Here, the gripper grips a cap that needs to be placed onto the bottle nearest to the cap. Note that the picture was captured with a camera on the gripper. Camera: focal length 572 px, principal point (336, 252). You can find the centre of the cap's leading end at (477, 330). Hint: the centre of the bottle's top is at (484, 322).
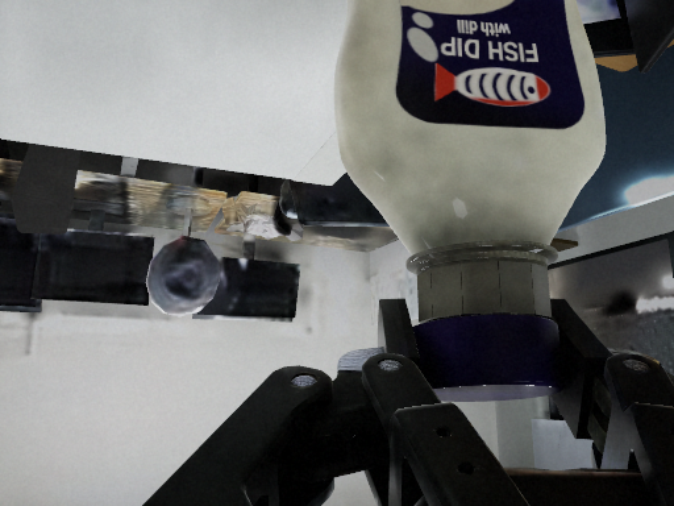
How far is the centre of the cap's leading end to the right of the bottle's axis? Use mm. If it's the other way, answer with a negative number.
-1.8
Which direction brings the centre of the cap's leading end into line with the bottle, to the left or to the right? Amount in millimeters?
1.8 mm right
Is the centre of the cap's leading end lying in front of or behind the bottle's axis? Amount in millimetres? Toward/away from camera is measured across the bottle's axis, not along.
Unclear from this view: probably between 3.0 mm in front and 10.0 mm behind. I'd look again from closer, or from another side.
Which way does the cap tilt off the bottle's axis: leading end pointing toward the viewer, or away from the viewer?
Away
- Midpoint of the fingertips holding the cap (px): (468, 327)
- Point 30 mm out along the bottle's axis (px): (491, 437)
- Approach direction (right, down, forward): [0.00, -0.97, 0.24]
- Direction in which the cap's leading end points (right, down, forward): [0.00, -0.94, 0.34]
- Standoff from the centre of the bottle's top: 2.3 mm
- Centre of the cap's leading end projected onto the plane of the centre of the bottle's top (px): (477, 322)
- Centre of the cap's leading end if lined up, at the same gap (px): (484, 330)
